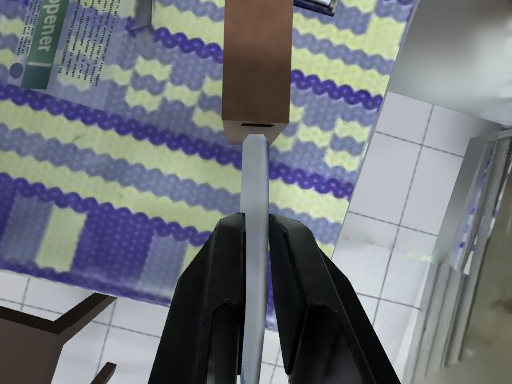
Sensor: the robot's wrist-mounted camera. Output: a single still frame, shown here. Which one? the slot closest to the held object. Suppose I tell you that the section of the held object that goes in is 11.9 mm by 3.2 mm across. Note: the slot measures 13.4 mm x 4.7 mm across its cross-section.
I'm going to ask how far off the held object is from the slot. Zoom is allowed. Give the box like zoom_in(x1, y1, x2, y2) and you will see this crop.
zoom_in(180, 90, 330, 240)
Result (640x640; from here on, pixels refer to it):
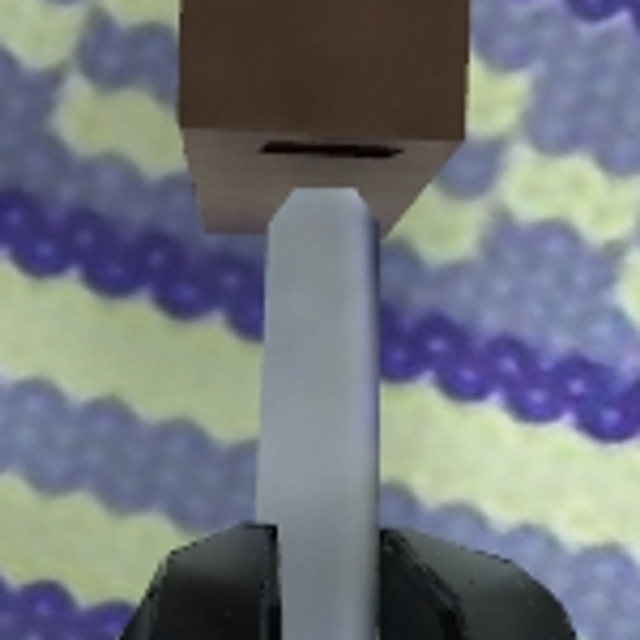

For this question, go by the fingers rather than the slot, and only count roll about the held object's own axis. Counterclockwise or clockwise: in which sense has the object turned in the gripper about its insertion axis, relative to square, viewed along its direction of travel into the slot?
Counterclockwise

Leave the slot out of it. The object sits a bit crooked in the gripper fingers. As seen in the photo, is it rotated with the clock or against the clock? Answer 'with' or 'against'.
against

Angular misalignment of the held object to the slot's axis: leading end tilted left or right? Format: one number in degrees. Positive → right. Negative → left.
-0.2

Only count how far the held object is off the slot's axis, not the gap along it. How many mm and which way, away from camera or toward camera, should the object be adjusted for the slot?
3 mm toward the camera.

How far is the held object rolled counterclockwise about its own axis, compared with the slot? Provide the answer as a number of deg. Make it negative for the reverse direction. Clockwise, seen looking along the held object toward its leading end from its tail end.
11.2

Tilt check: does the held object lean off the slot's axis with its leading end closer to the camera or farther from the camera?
farther

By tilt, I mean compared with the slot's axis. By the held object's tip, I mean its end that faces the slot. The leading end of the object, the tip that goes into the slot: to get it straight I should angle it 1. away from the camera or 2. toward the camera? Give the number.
2

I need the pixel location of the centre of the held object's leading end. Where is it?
(325, 191)

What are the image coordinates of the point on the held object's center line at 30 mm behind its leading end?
(316, 503)

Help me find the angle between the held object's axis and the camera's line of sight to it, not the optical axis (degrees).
72.0°

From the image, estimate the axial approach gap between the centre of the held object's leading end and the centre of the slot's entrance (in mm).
3 mm

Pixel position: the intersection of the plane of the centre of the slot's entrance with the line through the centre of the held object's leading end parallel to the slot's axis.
(326, 158)
